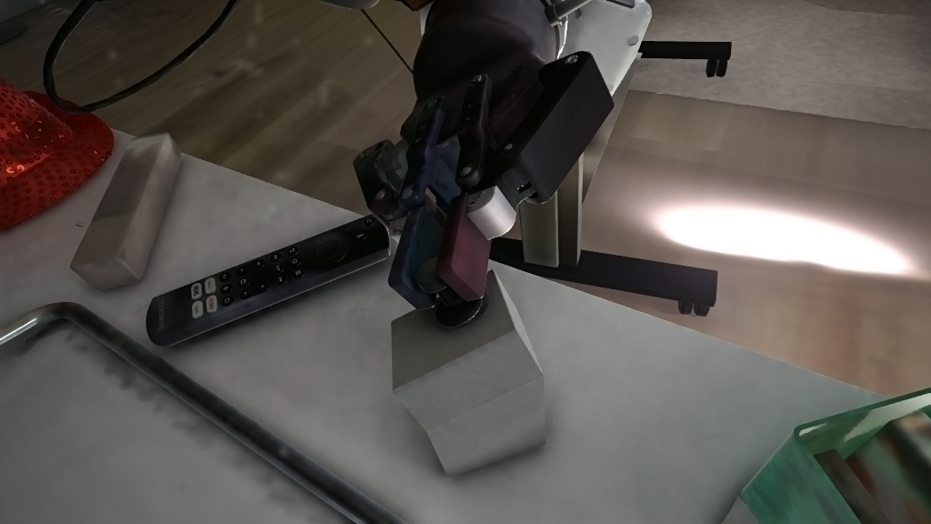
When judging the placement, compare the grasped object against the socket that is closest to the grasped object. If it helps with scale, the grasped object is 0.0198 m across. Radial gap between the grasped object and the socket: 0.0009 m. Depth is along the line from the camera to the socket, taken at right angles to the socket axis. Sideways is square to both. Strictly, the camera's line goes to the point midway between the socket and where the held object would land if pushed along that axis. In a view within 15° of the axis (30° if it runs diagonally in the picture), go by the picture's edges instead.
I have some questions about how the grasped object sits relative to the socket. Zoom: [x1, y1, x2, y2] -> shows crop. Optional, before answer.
[410, 230, 530, 350]
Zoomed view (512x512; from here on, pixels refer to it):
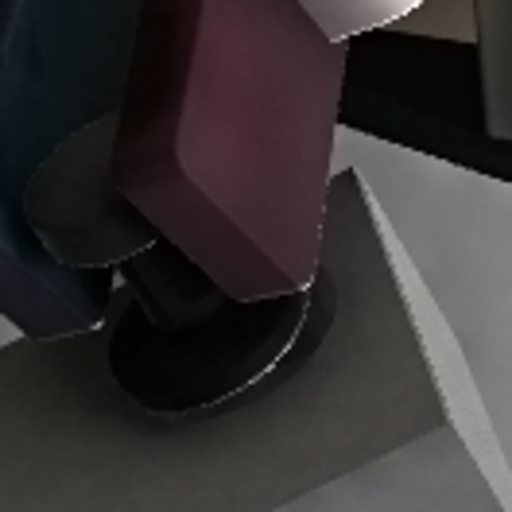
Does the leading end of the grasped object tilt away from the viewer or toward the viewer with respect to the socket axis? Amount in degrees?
Away, 1°
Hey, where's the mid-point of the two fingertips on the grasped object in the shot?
(100,257)
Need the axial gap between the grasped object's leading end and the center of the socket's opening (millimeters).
2 mm
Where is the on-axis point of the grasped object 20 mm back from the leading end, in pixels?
(110,180)
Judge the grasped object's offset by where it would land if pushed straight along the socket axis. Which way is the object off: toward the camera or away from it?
Toward the camera, 1 mm.
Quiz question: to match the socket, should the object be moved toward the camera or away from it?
Away from it
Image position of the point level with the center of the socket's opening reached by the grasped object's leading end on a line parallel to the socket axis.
(223,348)
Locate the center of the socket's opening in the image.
(232,334)
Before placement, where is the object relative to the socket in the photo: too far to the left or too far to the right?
It's too far to the left.
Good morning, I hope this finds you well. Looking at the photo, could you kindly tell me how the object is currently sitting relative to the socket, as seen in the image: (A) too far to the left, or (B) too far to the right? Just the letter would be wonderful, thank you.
A
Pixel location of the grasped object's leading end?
(215,335)
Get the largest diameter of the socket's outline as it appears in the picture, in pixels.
233 px
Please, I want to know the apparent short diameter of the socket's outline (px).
132 px
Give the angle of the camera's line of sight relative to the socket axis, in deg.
55°
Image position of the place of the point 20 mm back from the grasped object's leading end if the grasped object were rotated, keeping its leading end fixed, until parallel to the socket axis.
(111,178)
